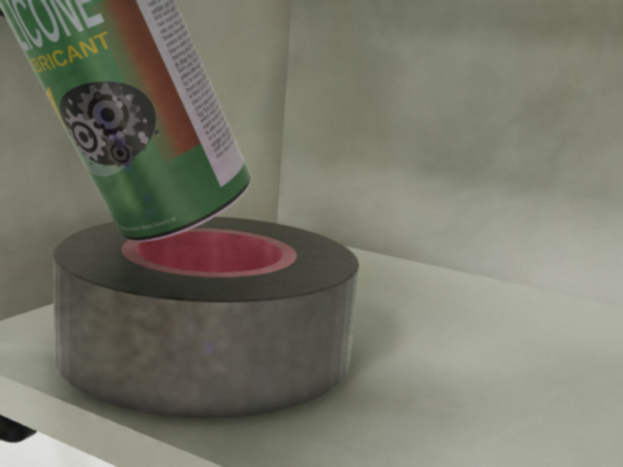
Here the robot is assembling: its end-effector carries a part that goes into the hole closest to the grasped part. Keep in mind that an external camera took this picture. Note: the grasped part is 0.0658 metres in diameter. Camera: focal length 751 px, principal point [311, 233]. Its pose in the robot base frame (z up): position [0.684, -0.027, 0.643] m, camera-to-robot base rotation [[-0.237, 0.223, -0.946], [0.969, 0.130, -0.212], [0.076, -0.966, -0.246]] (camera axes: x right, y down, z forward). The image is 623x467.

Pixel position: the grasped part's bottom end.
[187, 207]
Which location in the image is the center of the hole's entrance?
[210, 250]
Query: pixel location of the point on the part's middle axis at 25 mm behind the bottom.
[165, 159]
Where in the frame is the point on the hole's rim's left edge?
[136, 247]
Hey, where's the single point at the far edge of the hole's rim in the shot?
[210, 231]
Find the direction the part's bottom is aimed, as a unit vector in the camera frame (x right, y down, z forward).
[0.35, 0.85, 0.40]
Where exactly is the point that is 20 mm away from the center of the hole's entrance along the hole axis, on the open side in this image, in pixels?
[212, 209]
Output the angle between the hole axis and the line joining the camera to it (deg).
74
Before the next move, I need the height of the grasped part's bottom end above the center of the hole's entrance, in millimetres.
20
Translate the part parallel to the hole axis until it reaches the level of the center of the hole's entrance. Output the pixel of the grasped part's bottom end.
[186, 248]
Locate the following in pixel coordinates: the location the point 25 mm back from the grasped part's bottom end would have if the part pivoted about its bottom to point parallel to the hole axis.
[189, 153]
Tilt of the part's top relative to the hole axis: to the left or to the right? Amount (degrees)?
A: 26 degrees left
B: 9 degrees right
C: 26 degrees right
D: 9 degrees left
A
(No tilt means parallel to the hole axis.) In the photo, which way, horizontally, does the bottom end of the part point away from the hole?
Right
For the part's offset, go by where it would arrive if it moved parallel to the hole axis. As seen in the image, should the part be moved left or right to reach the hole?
Right
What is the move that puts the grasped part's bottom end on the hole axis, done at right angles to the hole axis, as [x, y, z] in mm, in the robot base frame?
[-2.8, 11.1, 0.0]
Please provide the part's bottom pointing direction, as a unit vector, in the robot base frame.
[-0.28, 0.36, -0.89]
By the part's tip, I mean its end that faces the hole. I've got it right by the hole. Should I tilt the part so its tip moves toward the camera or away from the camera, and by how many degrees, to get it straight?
Tip toward the camera, 8°
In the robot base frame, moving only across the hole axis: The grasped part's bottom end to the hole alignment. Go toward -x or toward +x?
-x
